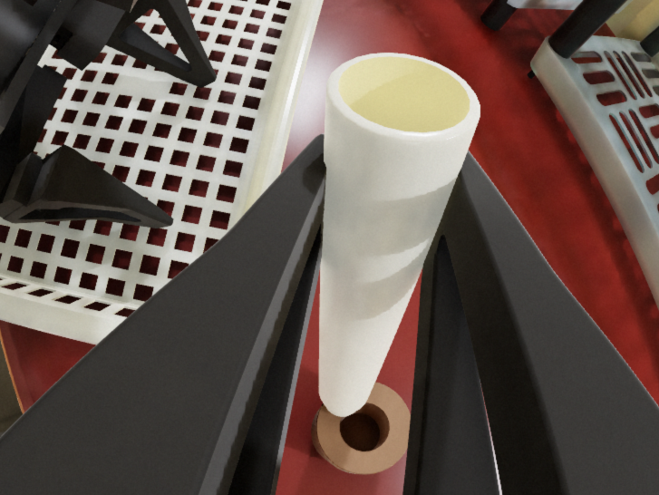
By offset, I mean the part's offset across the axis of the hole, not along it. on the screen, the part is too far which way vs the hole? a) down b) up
b
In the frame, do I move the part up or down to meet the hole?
down
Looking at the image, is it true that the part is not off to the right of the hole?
Yes
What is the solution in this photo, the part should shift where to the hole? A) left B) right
B
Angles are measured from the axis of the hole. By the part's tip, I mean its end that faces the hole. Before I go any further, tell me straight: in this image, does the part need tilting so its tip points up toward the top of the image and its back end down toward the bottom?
Yes
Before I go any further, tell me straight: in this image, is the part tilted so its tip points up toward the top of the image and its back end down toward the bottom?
No
